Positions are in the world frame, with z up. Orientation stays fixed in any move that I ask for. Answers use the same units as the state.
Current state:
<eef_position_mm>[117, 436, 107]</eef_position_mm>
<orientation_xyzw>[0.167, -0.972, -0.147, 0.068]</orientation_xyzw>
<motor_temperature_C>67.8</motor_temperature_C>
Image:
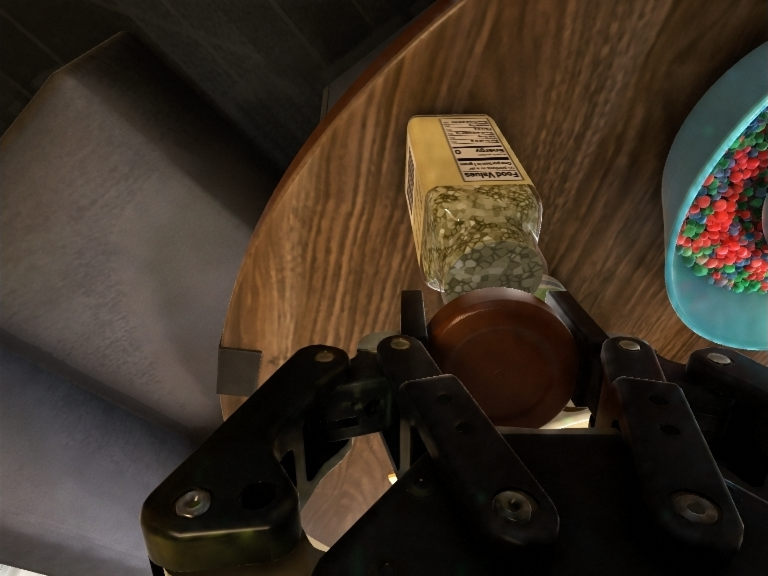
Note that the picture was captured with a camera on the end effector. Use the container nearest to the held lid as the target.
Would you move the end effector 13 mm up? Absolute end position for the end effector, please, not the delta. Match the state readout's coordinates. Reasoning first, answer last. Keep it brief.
Now at [117, 436, 107]
Move by [0, 0, 13]
x: 117 + 0 = 117
y: 436 + 0 = 436
z: 107 + 13 = 120
Final answer: [117, 436, 120]
